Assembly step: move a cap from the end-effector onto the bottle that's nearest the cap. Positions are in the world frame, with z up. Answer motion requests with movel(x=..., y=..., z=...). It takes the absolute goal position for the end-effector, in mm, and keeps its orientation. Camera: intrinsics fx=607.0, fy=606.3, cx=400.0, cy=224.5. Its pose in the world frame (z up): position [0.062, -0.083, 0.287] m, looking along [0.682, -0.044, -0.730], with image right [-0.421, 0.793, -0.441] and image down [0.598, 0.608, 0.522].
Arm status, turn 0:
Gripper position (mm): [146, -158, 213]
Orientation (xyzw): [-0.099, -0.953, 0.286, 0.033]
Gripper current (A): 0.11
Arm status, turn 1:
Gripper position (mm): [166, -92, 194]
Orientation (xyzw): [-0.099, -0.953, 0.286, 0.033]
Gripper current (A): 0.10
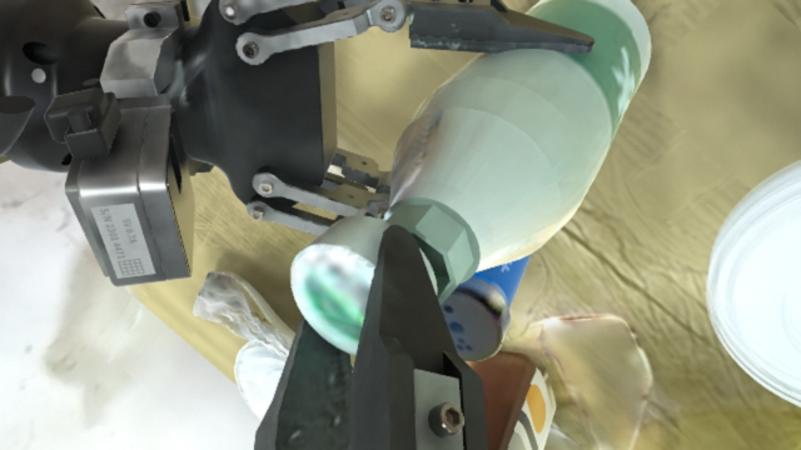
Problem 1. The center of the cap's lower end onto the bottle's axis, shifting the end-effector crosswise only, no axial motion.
movel(x=169, y=-87, z=194)

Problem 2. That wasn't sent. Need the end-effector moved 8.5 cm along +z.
movel(x=166, y=-92, z=279)
